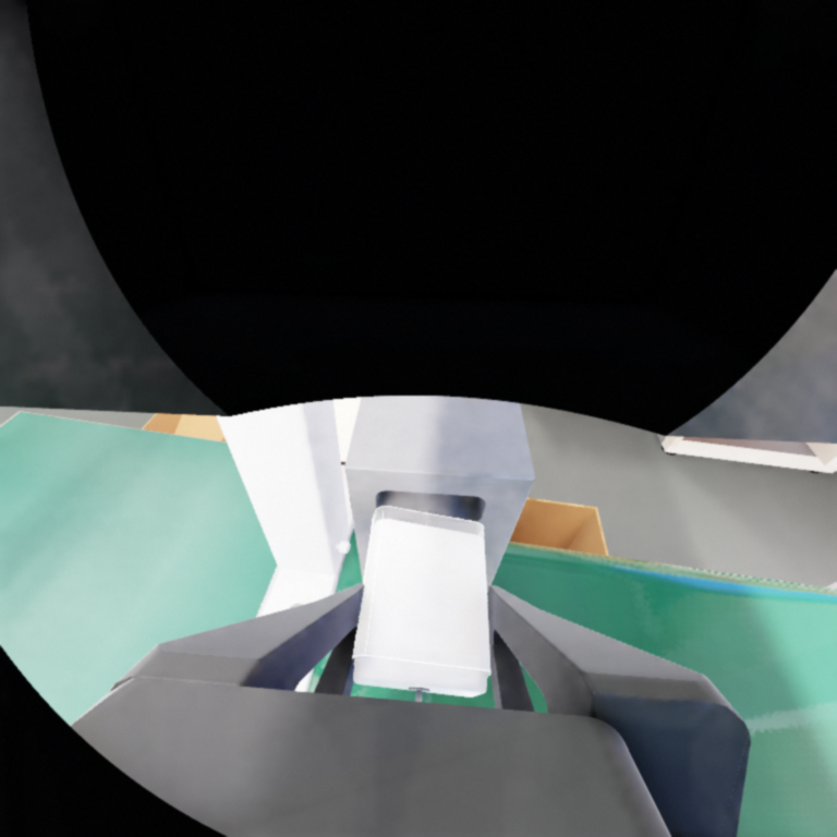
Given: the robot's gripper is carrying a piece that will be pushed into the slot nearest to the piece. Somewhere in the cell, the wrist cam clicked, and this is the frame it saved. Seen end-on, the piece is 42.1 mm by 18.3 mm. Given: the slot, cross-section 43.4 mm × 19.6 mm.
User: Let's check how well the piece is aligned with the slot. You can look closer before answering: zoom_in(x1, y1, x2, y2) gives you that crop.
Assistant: zoom_in(310, 450, 590, 730)
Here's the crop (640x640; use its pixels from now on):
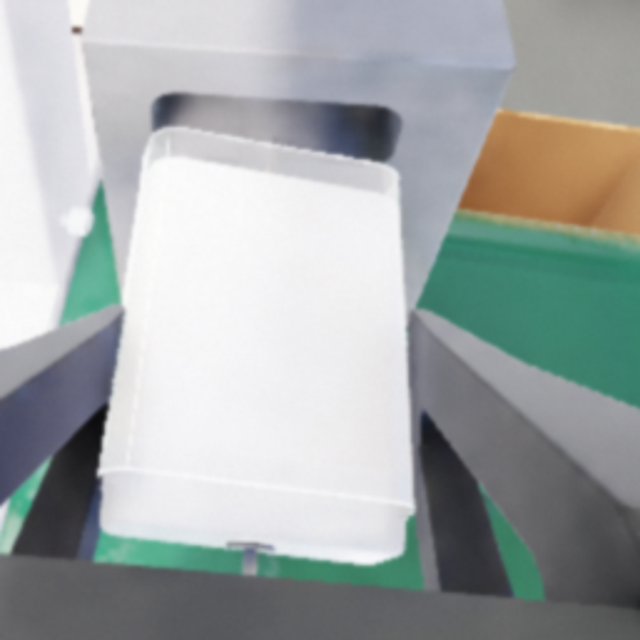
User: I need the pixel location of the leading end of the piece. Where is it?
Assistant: (271, 137)
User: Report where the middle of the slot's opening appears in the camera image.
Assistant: (274, 131)
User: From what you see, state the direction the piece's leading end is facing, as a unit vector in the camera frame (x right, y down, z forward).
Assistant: [0.06, -0.74, 0.67]
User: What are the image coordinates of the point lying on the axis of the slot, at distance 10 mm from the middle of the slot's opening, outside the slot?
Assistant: (273, 182)
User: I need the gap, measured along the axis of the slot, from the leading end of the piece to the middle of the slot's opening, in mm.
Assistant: 2.3 mm
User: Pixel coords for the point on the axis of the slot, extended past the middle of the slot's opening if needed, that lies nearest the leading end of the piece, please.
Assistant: (274, 142)
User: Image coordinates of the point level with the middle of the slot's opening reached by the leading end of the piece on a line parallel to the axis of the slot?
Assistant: (272, 125)
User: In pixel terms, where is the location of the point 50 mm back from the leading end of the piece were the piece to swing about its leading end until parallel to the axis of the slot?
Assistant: (259, 469)
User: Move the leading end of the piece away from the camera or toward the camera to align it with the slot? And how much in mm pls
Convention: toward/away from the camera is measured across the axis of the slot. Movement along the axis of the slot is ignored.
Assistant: Away, 1.6 mm
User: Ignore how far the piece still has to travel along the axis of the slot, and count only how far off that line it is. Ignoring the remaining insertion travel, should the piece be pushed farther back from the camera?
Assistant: Yes.
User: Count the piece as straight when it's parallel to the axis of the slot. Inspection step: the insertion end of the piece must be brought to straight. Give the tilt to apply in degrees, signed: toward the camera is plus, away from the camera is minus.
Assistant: -3°
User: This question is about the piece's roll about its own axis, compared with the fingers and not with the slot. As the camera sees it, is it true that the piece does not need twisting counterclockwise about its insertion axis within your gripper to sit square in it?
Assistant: No
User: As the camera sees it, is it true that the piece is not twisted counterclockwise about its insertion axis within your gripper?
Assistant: Yes
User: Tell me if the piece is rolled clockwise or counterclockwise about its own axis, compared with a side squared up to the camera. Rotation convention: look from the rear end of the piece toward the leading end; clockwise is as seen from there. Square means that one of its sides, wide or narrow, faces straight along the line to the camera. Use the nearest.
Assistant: Clockwise
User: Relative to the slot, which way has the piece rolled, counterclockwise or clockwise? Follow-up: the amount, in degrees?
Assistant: Clockwise, 12 degrees
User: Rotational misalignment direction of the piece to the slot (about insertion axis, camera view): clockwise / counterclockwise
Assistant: clockwise
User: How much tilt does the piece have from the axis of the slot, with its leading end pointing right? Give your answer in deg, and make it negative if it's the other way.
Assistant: 1
